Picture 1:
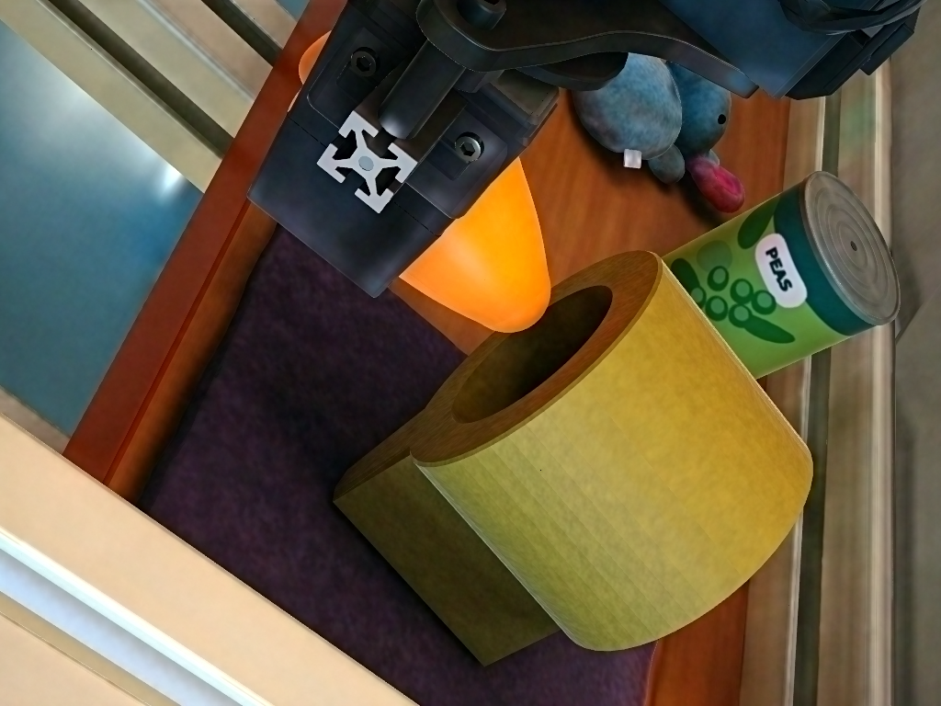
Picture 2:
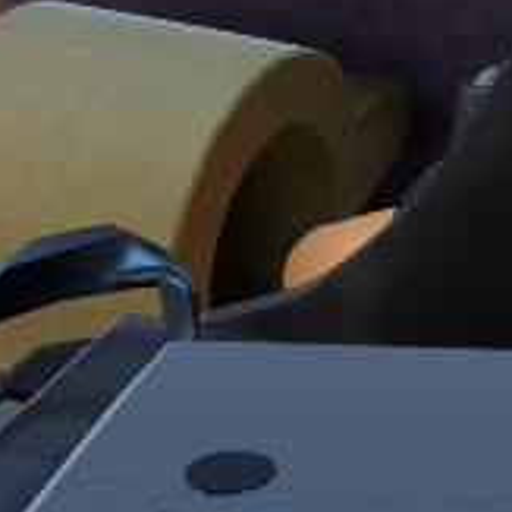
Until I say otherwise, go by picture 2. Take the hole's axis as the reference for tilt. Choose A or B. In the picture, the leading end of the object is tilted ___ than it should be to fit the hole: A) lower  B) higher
A

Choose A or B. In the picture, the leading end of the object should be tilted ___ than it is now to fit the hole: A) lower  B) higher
B

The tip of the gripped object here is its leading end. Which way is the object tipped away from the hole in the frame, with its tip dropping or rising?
dropping

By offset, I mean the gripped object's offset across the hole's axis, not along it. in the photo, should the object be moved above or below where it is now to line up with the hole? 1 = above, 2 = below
1

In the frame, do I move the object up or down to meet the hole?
up

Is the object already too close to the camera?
Yes

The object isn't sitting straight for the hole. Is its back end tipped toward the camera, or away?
Toward
